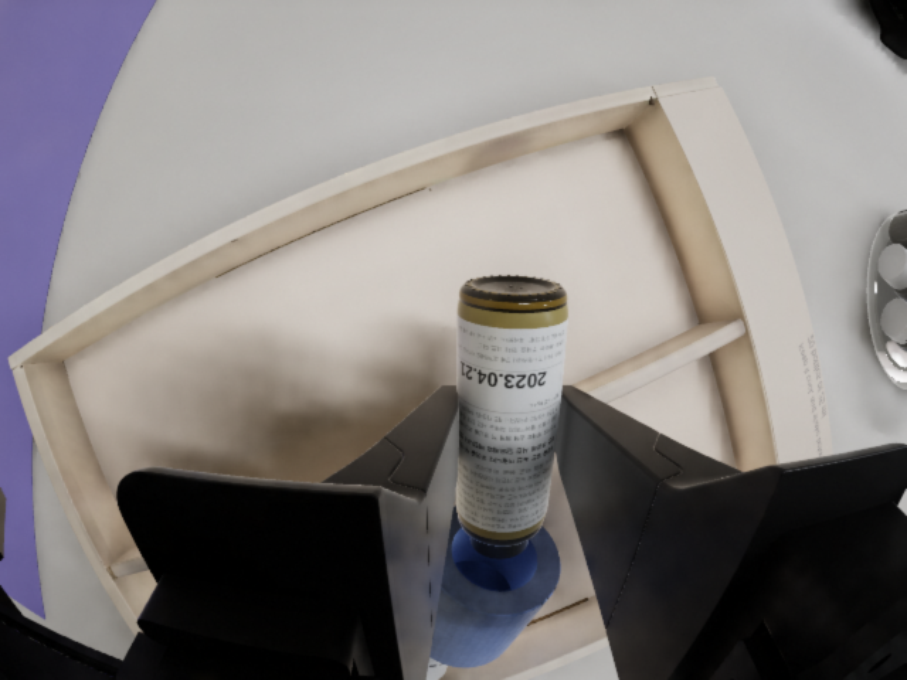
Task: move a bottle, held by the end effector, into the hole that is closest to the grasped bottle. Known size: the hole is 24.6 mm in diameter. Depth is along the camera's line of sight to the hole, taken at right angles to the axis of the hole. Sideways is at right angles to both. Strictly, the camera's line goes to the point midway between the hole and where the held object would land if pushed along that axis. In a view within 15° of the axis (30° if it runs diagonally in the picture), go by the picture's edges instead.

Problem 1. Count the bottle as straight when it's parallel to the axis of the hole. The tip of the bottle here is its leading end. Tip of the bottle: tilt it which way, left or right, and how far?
16° to the left
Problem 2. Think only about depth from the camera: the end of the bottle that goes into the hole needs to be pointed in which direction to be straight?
Away from the camera
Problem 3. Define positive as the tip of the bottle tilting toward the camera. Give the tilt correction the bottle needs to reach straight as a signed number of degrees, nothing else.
-6
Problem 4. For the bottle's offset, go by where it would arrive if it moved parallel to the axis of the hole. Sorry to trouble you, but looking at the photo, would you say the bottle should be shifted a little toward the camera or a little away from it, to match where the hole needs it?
toward
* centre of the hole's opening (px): (495, 553)
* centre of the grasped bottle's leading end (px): (499, 538)
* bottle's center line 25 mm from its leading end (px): (504, 465)
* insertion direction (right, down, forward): [-0.20, 0.84, 0.50]
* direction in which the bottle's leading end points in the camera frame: [0.00, 0.95, 0.32]
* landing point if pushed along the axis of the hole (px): (495, 545)
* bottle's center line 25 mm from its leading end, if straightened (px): (527, 480)
